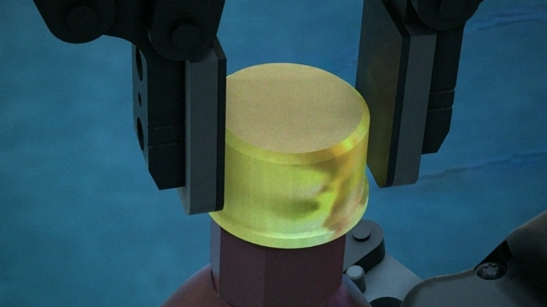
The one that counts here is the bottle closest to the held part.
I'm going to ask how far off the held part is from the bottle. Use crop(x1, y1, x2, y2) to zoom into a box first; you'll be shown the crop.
crop(190, 47, 450, 307)
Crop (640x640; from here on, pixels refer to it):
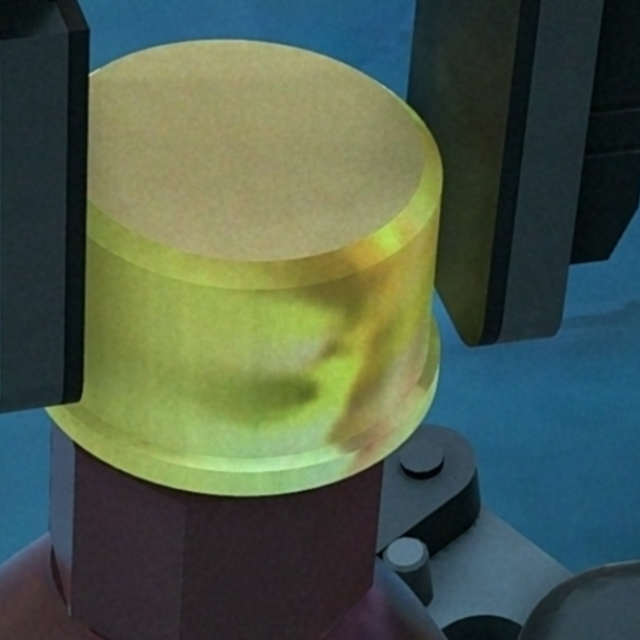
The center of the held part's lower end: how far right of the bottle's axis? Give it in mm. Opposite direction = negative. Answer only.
1
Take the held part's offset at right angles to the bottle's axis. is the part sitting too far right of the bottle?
yes
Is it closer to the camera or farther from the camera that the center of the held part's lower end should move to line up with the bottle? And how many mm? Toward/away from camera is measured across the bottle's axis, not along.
farther, 1 mm
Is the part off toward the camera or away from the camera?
toward the camera
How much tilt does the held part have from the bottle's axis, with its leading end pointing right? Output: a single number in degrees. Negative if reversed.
-0.9
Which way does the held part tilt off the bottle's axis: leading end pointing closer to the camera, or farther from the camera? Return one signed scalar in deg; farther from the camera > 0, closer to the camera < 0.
0.2
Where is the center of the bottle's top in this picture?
[220, 391]
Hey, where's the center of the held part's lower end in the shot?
[232, 363]
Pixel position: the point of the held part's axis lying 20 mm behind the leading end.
[246, 171]
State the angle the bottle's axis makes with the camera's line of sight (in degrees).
48.5 degrees
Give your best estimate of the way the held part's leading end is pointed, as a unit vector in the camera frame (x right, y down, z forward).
[-0.05, 0.76, 0.64]
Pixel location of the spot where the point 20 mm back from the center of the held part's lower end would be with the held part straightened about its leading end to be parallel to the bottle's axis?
[242, 171]
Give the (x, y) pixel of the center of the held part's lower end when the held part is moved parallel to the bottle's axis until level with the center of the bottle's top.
[230, 403]
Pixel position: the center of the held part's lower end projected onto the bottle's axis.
[222, 351]
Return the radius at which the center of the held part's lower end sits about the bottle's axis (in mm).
2 mm
